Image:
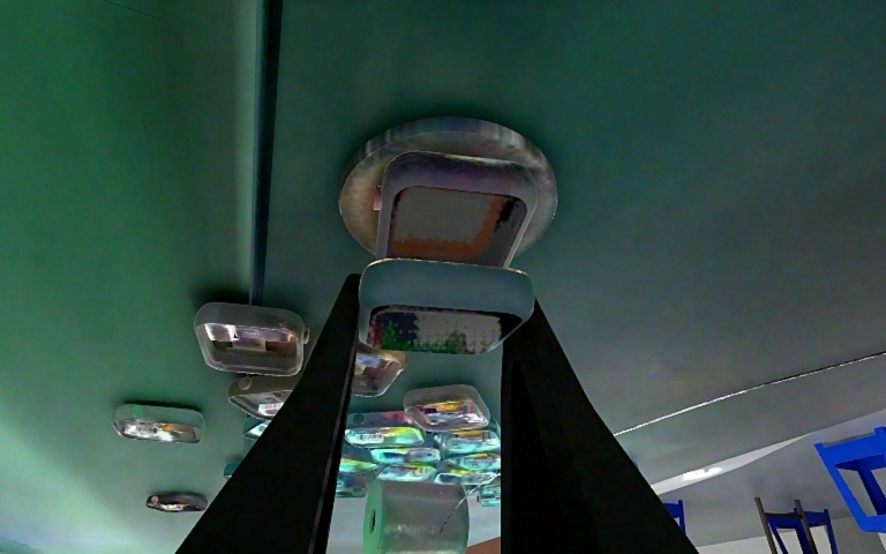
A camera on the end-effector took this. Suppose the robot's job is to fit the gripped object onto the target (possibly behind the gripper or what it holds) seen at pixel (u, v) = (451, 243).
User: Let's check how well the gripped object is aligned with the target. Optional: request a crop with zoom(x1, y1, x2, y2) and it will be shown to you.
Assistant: zoom(290, 100, 620, 430)
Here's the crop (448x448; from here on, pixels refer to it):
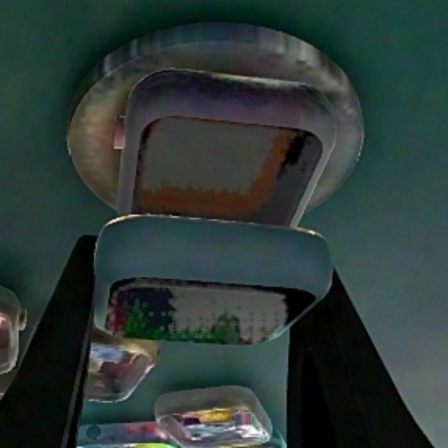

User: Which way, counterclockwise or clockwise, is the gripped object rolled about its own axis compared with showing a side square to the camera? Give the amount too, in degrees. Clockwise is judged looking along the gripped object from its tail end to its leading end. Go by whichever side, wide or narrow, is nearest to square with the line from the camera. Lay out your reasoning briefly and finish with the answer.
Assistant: Across its leading end, its midline runs from [96, 258] to [303, 274]
Square to the camera, that would run from [96, 263] to [306, 269]
So it's rolled about 9° clockwise
So: 9° clockwise

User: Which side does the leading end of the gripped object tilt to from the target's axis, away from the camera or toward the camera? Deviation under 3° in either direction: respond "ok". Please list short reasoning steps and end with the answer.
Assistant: If it were straight, the gripped object would be seen about 59° from end-on
It's seen about 71° from end-on
Its tail end leans 71 - 59 = 12° away from the camera, so its leading end points toward the camera
So: Toward

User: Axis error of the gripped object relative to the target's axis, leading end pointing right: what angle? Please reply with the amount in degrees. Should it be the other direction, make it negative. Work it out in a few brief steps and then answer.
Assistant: Leading end at [202, 266]
10 mm back along its center line: [200, 322]
If it were straight, that would be at [202, 317]
The difference has a component of 2.0 px left
At about 5.96 px/mm, that's 2.0 / 5.96 = 0.3 mm
Its tail end leans asin(0.3 / 10) = 2° that way, so its leading end points right
So: 2

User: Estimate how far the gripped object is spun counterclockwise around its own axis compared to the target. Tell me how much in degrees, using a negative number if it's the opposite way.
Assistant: -1

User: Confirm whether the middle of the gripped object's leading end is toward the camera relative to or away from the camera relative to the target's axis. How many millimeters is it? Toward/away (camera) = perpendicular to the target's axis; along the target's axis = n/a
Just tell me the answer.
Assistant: 0.2 mm away

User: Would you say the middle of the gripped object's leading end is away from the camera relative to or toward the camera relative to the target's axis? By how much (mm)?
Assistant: 0.2 mm away

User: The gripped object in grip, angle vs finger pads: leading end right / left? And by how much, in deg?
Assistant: 1° left

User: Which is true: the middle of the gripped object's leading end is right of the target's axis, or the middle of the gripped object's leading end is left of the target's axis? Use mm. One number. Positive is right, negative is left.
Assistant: -3.3

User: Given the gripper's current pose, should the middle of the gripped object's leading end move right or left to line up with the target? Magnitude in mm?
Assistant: 3.3 mm right
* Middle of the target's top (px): [219, 194]
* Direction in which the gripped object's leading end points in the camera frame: [0.02, -0.93, 0.36]
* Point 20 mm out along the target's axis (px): [221, 288]
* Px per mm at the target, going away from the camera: 3.2
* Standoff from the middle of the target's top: 15.3 mm
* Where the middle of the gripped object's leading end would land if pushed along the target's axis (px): [201, 195]
